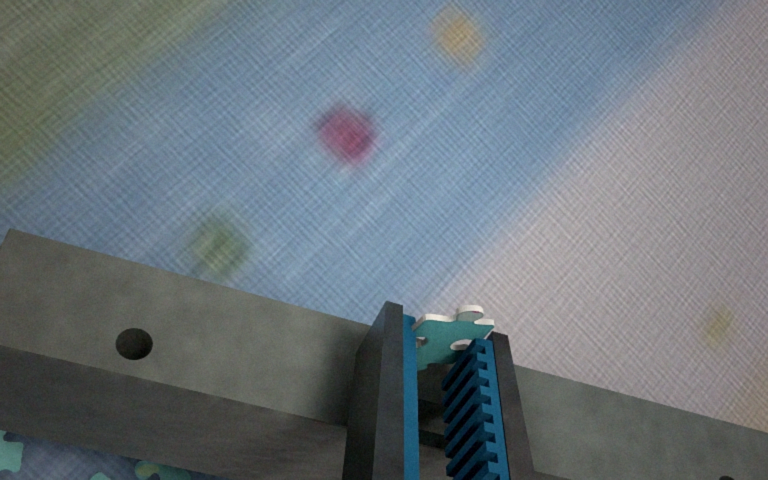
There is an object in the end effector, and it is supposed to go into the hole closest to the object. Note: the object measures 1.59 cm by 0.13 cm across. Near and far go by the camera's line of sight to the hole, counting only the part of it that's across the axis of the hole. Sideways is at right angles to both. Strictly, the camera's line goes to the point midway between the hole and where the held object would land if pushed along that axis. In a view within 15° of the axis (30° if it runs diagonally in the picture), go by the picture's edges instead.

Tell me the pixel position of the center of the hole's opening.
x=461, y=424

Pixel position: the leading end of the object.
x=411, y=368

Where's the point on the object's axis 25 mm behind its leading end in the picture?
x=462, y=318

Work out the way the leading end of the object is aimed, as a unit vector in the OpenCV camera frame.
[-0.36, 0.51, 0.78]

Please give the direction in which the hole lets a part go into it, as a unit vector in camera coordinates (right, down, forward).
[-0.35, 0.57, 0.74]

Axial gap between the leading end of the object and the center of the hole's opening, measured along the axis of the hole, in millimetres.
3.6 mm

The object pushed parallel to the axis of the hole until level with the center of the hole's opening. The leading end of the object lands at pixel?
x=404, y=375

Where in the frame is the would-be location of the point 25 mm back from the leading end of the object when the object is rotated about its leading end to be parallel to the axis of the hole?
x=460, y=310

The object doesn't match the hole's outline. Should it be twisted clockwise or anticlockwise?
clockwise

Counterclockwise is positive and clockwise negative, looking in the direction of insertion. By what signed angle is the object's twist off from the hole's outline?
+12°

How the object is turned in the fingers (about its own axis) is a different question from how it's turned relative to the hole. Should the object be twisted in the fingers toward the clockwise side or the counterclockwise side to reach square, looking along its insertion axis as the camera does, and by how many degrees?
the clockwise side, 12 degrees

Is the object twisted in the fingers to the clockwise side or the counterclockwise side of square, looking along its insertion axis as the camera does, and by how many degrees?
the counterclockwise side, 12 degrees

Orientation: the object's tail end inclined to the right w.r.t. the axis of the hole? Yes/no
yes

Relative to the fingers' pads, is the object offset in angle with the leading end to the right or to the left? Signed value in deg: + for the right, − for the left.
0
